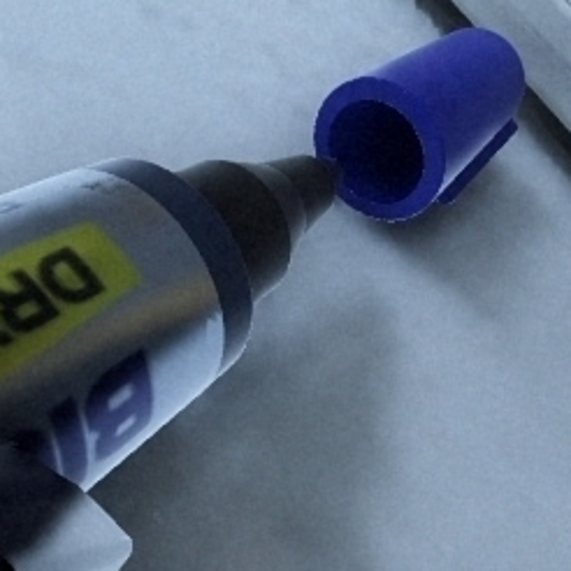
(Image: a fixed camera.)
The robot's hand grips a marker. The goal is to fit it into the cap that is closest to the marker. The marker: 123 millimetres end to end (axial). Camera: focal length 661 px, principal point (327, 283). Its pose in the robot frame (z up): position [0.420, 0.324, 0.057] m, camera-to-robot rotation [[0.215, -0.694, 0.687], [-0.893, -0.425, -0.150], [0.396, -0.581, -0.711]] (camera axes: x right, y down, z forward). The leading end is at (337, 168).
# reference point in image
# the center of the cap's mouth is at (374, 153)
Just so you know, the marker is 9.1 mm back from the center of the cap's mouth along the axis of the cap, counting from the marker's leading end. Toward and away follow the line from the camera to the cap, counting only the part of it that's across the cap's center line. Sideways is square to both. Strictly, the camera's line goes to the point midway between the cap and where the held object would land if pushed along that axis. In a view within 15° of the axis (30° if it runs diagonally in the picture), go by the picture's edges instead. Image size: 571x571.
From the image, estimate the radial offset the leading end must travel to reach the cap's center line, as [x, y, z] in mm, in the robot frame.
[-0.2, -0.6, -1.6]
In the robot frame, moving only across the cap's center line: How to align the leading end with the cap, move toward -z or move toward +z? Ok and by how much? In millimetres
2 mm -z
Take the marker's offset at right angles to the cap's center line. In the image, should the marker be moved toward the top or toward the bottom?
Bottom
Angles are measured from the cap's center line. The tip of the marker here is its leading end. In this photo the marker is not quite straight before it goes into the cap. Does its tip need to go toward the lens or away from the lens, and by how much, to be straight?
Toward the lens, 7.3°
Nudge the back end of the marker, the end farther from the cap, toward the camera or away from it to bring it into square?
Away from it
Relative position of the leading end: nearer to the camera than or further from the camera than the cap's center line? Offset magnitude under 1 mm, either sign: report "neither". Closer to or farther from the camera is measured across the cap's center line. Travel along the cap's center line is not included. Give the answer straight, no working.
nearer
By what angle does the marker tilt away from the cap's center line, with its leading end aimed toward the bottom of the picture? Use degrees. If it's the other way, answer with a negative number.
+2.5
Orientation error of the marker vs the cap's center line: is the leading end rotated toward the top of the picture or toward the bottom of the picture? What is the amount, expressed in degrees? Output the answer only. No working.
2.5° down
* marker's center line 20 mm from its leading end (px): (234, 227)
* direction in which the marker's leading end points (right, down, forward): [0.47, -0.40, 0.78]
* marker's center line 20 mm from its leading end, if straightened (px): (224, 247)
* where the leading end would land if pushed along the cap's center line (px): (376, 141)
